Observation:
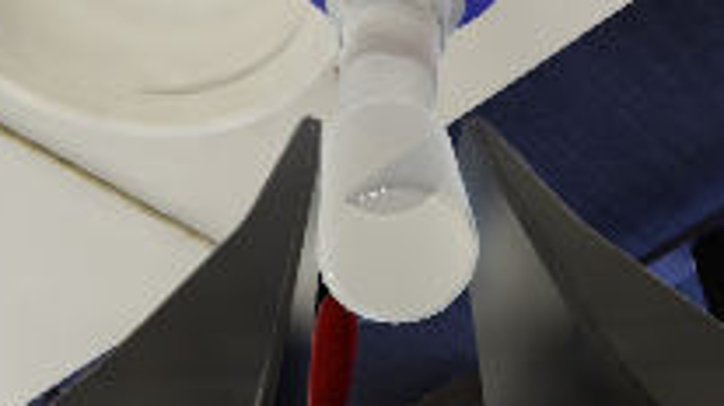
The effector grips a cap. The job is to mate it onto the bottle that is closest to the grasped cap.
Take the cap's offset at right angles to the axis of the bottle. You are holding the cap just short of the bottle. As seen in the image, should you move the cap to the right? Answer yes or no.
No

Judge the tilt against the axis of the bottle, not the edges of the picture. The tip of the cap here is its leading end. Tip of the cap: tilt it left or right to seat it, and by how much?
Right by 4°

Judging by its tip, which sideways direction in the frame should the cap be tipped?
Right

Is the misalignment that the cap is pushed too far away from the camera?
Yes

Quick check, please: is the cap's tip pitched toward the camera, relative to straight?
No

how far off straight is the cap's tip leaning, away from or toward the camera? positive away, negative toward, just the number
+22°

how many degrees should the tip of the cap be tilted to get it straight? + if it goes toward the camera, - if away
+22°
